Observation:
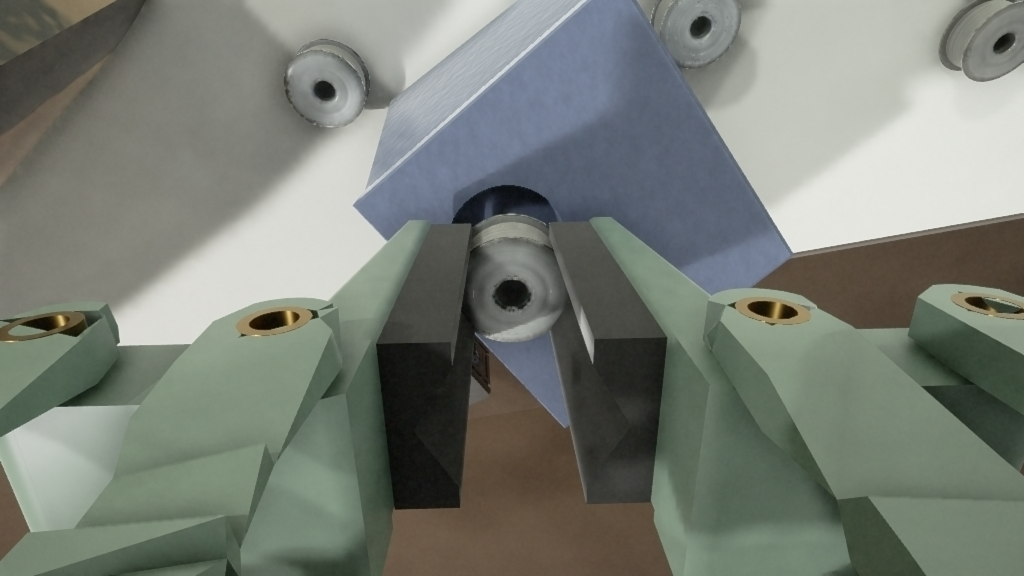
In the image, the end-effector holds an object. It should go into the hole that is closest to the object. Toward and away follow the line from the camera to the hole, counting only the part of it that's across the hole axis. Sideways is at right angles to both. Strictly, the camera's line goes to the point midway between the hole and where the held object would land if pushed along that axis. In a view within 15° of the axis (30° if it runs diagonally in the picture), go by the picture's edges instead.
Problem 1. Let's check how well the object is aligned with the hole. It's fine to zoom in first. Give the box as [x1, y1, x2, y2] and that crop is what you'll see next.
[390, 110, 640, 360]
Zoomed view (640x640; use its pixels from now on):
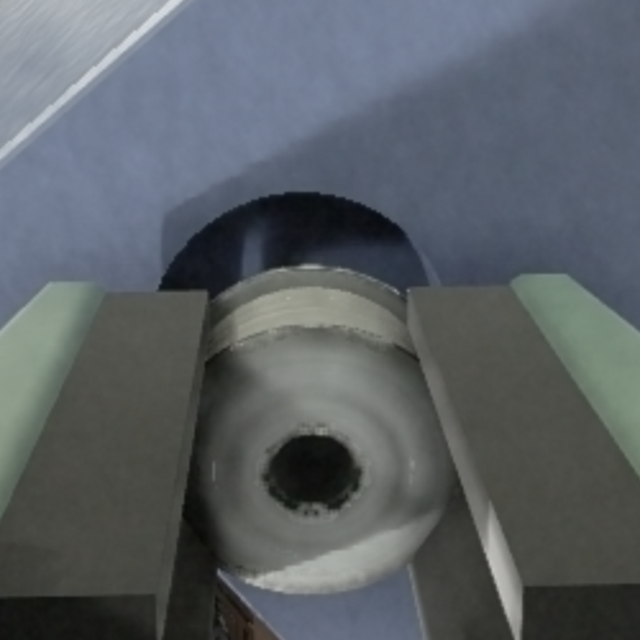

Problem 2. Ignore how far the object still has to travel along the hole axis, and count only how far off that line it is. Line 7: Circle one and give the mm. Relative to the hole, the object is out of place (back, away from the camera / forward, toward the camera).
Back, away from the camera, 2 mm

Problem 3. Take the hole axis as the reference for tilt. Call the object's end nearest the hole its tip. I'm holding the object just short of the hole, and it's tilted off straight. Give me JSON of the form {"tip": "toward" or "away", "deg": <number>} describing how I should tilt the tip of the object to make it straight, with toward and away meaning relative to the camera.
{"tip": "away", "deg": 8}

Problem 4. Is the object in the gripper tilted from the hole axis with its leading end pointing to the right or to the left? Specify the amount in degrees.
Right, 9°
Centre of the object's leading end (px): [309, 393]
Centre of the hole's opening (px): [300, 346]
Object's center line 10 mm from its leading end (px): [312, 459]
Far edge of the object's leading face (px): [360, 504]
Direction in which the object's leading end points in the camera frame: [-0.02, -0.51, 0.86]
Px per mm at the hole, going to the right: 12.2
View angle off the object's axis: 28°
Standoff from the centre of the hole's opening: 0.007 m
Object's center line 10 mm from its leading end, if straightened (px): [326, 434]
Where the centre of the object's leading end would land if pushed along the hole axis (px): [299, 368]
